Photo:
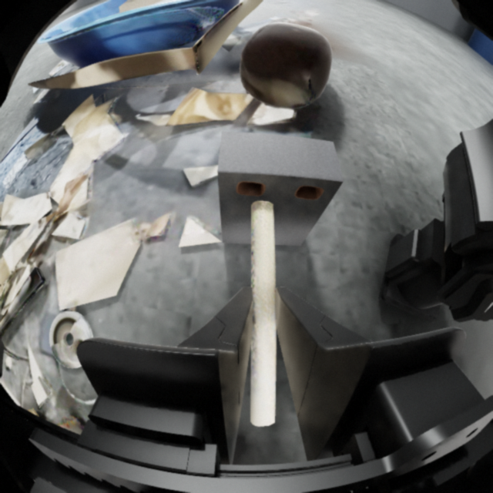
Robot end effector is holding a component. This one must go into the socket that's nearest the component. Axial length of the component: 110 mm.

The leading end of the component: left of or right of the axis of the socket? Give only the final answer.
Right
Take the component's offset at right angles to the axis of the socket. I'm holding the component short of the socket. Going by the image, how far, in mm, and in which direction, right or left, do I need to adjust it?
5.8 mm, left
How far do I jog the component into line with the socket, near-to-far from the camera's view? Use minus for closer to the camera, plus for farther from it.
-1.8 mm
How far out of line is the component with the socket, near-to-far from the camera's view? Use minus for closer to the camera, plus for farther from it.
+1.8 mm
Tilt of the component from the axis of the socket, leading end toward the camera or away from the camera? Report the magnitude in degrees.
Toward, 5.9 degrees
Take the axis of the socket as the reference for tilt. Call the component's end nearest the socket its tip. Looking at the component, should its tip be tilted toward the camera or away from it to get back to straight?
away
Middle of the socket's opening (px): [250, 188]
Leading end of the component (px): [261, 203]
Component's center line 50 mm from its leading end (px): [263, 302]
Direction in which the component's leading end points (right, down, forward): [0.00, -0.96, 0.28]
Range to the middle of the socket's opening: 13.0 cm
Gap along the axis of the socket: 8.1 mm
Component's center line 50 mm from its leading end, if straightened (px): [262, 301]
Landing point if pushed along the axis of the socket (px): [261, 190]
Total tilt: 5.9 degrees
